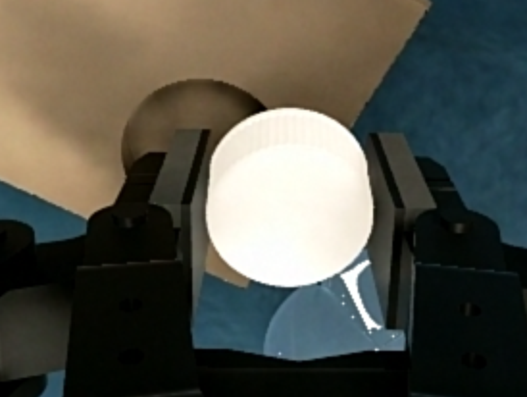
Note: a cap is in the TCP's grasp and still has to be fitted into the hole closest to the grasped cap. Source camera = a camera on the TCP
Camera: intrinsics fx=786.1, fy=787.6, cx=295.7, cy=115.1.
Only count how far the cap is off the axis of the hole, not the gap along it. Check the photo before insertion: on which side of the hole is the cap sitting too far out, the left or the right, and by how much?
The right, 17.6 mm
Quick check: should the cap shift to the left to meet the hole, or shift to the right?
It should shift to the left.
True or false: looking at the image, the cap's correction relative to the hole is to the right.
False
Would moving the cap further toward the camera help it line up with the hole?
Yes
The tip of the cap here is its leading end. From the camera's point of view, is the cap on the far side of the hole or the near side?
The far side
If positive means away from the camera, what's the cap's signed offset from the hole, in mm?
+1.5 mm
